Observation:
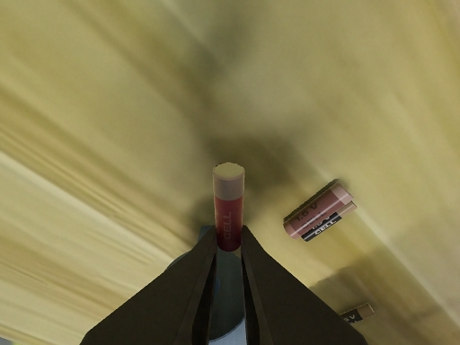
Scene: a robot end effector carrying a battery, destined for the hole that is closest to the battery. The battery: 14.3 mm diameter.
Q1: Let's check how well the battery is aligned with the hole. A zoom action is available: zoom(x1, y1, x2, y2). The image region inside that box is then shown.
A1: zoom(120, 110, 330, 320)
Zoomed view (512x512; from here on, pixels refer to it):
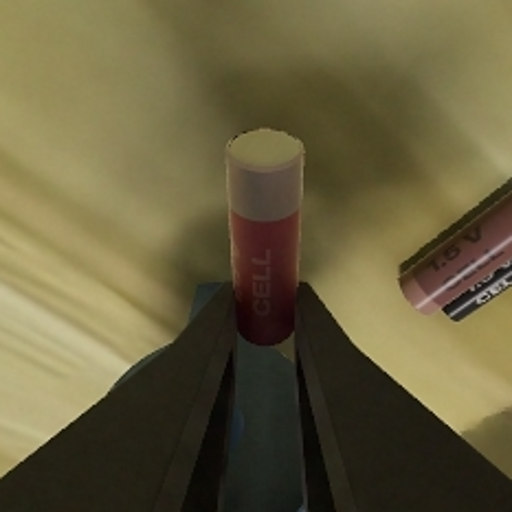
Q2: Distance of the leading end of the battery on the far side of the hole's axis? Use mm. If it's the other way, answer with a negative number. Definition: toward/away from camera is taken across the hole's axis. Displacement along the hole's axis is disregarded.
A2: 11
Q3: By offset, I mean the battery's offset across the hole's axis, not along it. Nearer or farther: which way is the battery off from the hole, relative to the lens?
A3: Farther
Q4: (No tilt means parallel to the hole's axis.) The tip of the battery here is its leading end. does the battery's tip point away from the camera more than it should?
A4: yes
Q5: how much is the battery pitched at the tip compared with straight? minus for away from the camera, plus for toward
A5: -6°
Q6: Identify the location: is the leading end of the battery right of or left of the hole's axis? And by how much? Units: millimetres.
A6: Right, 15 mm
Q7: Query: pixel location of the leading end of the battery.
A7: (265, 324)
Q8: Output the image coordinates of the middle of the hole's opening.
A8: (207, 425)
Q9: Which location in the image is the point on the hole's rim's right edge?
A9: (243, 421)
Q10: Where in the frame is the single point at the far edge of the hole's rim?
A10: (207, 392)
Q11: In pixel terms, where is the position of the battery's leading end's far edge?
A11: (263, 301)
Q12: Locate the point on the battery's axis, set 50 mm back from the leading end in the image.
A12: (264, 148)
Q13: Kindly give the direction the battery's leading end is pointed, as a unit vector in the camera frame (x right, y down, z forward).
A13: [0.00, 0.84, 0.54]
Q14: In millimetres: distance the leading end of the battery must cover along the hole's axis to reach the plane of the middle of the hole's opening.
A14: 19 mm
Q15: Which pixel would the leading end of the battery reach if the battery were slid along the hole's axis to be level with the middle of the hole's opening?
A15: (266, 377)
